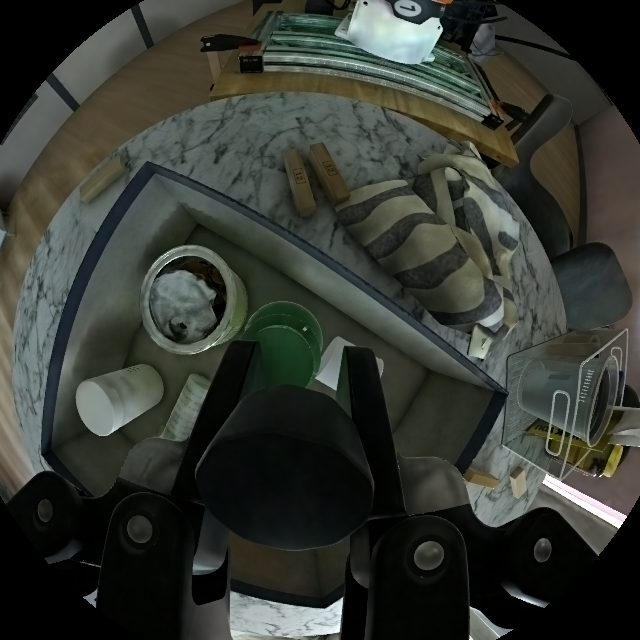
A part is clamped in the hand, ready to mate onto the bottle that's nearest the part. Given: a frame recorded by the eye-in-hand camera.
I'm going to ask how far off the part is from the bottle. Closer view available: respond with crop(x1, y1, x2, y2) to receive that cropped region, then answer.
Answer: crop(90, 290, 400, 600)
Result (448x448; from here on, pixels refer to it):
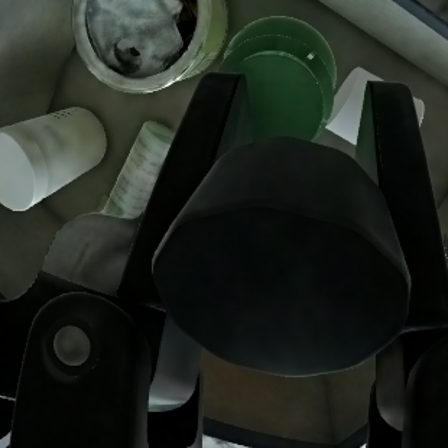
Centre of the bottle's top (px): (269, 108)
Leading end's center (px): (291, 223)
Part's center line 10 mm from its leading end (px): (281, 278)
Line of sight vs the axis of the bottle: 10 degrees
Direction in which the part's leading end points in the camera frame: [0.00, -0.10, 1.00]

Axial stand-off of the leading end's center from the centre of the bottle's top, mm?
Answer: Unclear when looking along the axis: about 19 to 30 mm. A side view would settle it.
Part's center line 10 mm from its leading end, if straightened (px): (293, 270)
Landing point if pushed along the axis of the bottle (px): (288, 156)

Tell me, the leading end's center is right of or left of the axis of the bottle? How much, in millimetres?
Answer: Right, 3.4 mm

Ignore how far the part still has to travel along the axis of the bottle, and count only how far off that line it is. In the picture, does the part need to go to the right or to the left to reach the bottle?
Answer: It needs to go to the left.

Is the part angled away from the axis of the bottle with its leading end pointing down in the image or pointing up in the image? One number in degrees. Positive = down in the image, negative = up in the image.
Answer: -6

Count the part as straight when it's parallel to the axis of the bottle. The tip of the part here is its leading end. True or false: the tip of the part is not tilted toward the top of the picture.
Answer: False

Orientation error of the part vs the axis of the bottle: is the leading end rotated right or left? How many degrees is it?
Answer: Right, 7 degrees

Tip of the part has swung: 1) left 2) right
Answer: 2

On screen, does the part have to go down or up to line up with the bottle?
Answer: Up

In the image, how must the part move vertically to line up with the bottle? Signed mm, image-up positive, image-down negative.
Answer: +9.3 mm
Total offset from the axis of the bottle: 9.9 mm
